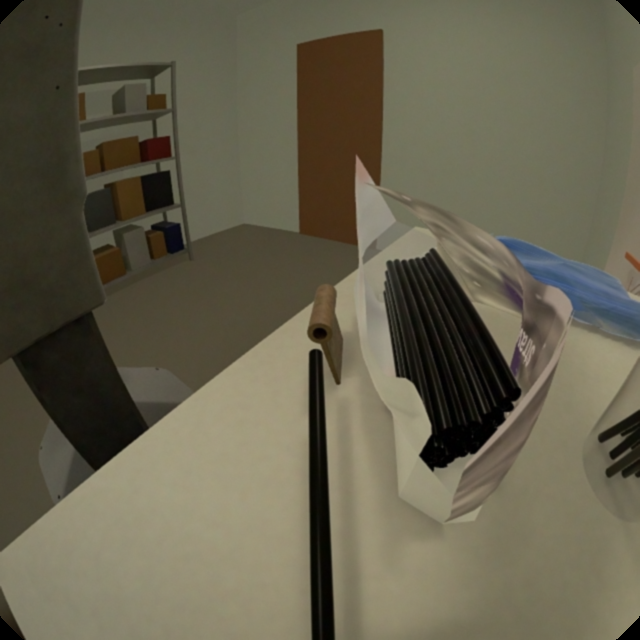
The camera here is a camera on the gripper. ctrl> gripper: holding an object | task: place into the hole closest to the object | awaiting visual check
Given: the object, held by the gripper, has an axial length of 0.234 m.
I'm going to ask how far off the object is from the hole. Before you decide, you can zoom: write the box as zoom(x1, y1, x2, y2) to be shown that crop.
zoom(260, 290, 360, 390)
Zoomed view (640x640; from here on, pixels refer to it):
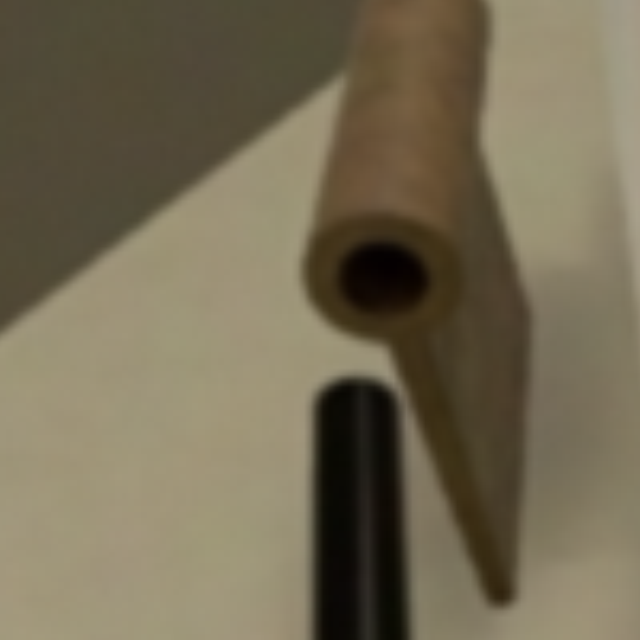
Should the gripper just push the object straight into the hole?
Not yet. Tilt the object's tail end 8° to the left and 4° toward the viewer, pivoting on its leading end. Move the object 2 mm away from the viewer. Then guide it straight in.
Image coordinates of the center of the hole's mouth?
(383, 279)
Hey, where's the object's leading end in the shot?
(357, 408)
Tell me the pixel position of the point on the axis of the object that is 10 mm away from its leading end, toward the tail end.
(358, 484)
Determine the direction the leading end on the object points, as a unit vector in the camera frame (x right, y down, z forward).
[-0.03, -0.61, 0.79]
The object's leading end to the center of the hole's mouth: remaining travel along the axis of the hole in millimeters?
24 mm
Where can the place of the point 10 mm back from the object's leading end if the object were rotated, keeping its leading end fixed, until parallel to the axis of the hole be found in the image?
(345, 476)
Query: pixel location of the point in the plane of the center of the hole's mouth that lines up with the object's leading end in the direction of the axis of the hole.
(381, 266)
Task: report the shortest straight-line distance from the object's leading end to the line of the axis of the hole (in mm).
2
